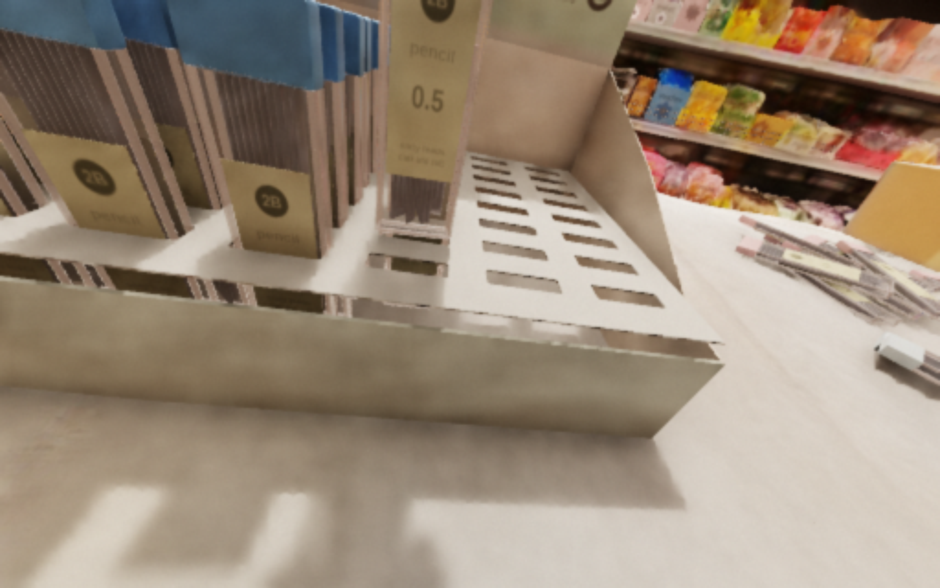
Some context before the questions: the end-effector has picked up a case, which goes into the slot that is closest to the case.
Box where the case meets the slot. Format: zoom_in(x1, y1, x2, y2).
zoom_in(160, 0, 590, 430)
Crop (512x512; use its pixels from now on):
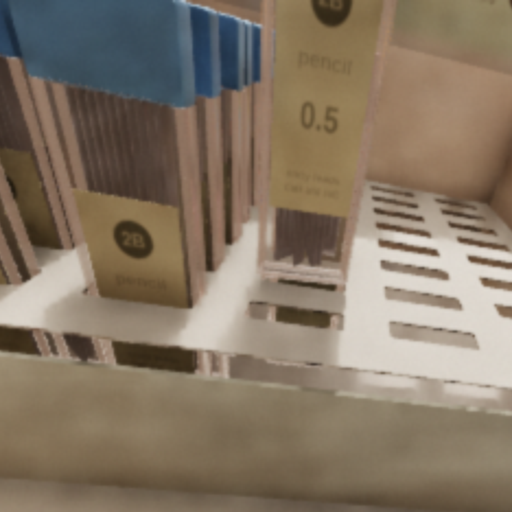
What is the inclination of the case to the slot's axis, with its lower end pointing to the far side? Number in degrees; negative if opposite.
2
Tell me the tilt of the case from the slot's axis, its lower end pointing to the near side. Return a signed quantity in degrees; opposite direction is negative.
-2
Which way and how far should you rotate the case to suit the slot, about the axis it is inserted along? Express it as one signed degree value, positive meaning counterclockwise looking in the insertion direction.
-5°
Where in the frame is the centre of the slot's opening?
(304, 280)
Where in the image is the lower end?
(302, 275)
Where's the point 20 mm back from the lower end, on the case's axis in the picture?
(312, 175)
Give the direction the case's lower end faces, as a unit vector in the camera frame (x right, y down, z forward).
[-0.20, 0.77, 0.61]
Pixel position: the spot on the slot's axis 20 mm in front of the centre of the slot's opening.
(314, 181)
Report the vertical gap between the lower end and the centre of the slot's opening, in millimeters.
1.1
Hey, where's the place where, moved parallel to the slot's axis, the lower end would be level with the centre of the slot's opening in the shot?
(302, 280)
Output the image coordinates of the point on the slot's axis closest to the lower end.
(304, 275)
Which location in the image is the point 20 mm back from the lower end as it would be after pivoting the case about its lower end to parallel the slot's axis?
(312, 174)
